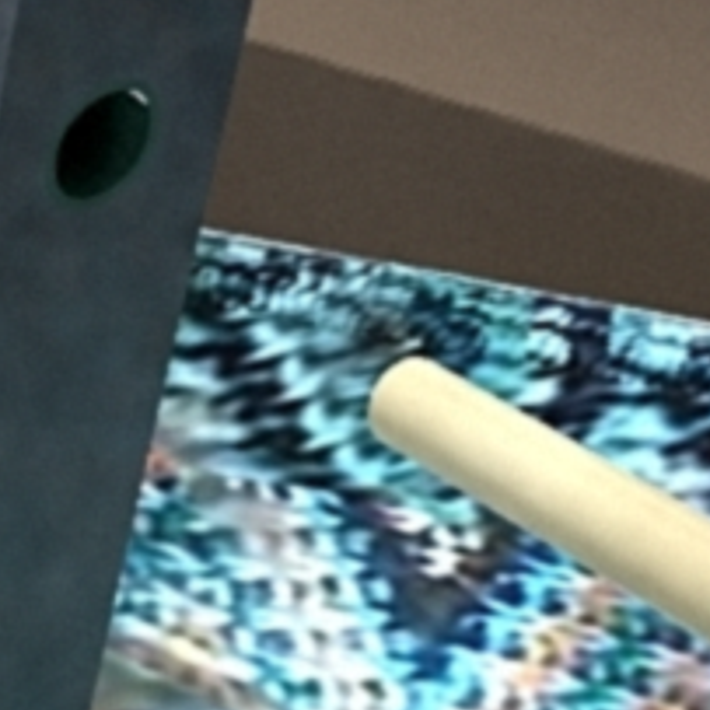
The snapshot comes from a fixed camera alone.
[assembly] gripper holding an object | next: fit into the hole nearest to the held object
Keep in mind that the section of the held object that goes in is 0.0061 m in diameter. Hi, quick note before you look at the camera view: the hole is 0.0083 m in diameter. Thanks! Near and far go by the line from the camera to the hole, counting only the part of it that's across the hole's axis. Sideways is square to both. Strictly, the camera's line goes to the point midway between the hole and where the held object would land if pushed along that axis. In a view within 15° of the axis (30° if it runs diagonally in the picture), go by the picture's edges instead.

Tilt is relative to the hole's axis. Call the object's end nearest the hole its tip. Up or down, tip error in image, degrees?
Down 5°
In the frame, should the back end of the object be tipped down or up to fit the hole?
down
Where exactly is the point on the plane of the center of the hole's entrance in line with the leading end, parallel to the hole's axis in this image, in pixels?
[102, 169]
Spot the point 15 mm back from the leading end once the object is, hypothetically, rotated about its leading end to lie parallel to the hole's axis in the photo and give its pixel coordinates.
[558, 520]
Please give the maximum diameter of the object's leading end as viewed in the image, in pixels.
94
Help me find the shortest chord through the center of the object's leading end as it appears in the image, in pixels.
64
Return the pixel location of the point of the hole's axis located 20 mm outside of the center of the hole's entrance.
[296, 292]
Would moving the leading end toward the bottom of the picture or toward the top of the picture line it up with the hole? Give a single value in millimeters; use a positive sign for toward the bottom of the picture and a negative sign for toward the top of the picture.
-1.3
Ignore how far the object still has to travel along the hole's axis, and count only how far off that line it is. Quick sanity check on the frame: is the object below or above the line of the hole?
Below
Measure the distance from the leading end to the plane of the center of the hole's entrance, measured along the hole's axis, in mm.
29.7
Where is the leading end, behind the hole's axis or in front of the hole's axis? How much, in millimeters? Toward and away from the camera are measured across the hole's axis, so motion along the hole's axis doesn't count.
1.6 mm behind
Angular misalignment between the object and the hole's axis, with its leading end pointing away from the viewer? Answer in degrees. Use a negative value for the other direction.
11
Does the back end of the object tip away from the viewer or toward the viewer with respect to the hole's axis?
Toward
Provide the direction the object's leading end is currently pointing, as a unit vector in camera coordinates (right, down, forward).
[-0.58, -0.37, 0.72]
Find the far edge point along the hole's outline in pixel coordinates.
[133, 168]
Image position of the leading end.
[394, 394]
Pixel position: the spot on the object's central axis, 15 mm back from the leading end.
[550, 486]
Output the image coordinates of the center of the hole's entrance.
[103, 144]
